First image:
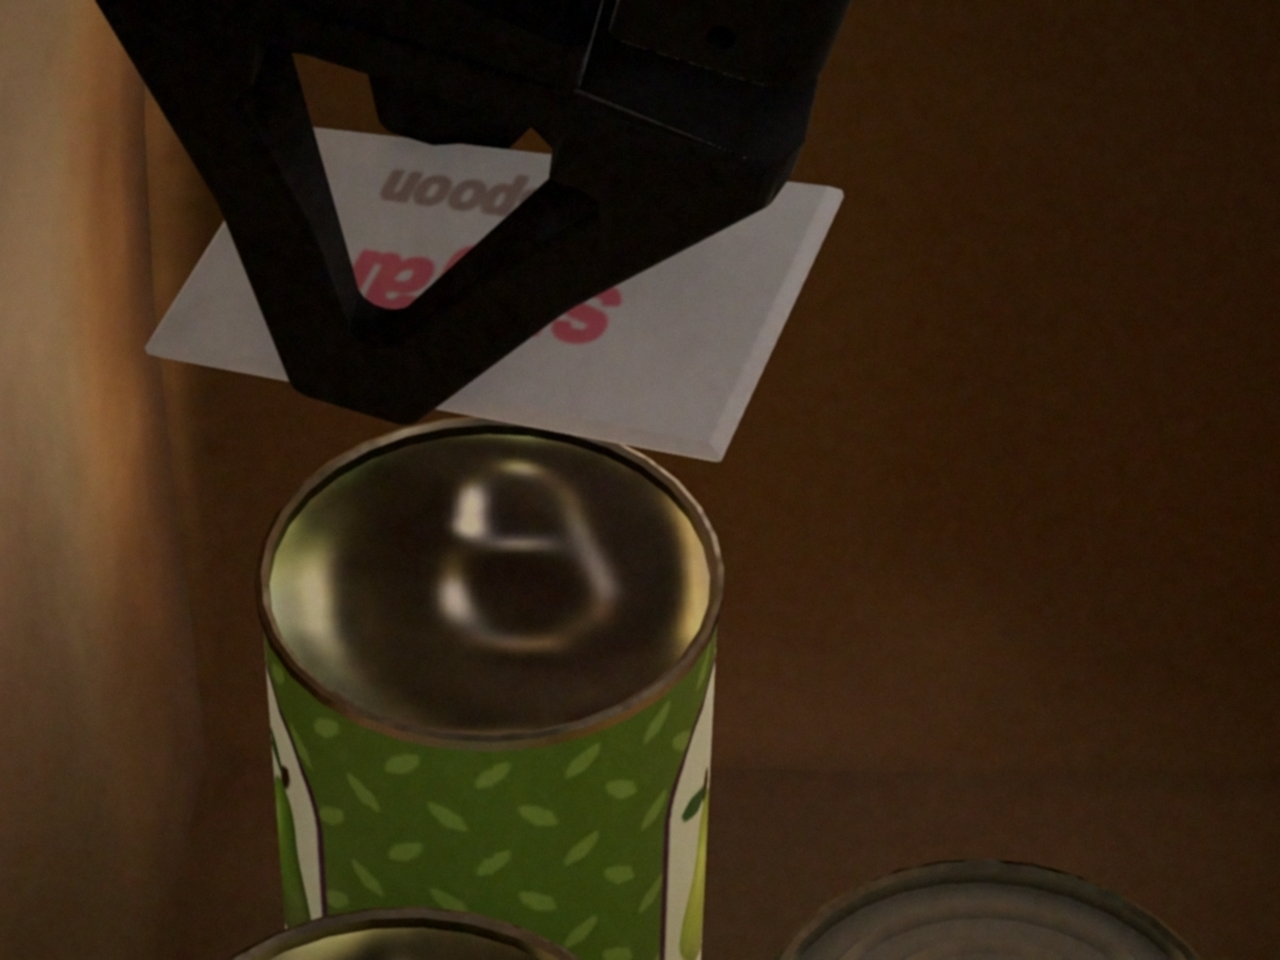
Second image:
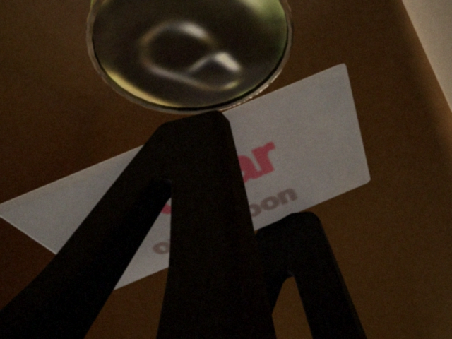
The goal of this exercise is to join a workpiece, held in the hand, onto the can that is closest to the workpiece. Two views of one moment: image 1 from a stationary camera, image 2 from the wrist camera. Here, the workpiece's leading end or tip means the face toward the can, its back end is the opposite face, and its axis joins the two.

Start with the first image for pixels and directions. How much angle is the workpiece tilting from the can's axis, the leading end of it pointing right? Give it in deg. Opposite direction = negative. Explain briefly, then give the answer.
Leading end at (490, 291)
10 mm back along its center line: (467, 227)
If it were straight, that would be at (489, 222)
The difference has a component of 22.6 px left
At about 8.97 px/mm, that's 22.6 / 8.97 = 2.5 mm
Its back end leans asin(2.5 / 10) = 14° that way, so its leading end points right
=> 14
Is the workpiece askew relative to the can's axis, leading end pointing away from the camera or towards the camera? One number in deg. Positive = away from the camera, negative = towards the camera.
2
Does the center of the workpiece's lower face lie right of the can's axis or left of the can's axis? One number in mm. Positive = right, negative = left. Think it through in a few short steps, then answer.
Leading end at (490, 291), can at (489, 569)
Gap along the axis ≈ 43.8 mm
Pushed straight on, it lands at (494, 568)
Its miss has a component of 4.2 px right
Scale that way ≈ 8.22 px/mm
Offset = 4.2 / 8.22 = 0.5 mm
=> 0.5
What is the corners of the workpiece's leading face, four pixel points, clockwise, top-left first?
(289, 138), (860, 205), (722, 464), (130, 373)
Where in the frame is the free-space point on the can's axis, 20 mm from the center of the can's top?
(488, 447)
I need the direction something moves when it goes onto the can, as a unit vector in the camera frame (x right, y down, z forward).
[-0.02, 0.74, 0.68]
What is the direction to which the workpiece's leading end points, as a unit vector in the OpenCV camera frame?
[0.23, 0.68, 0.69]
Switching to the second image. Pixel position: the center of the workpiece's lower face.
(202, 187)
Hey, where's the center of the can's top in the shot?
(192, 50)
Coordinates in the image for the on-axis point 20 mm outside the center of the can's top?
(197, 105)
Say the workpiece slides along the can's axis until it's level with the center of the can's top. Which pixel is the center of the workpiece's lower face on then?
(191, 51)
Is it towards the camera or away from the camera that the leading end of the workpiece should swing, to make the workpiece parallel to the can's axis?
Towards
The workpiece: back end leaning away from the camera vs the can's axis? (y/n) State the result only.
No
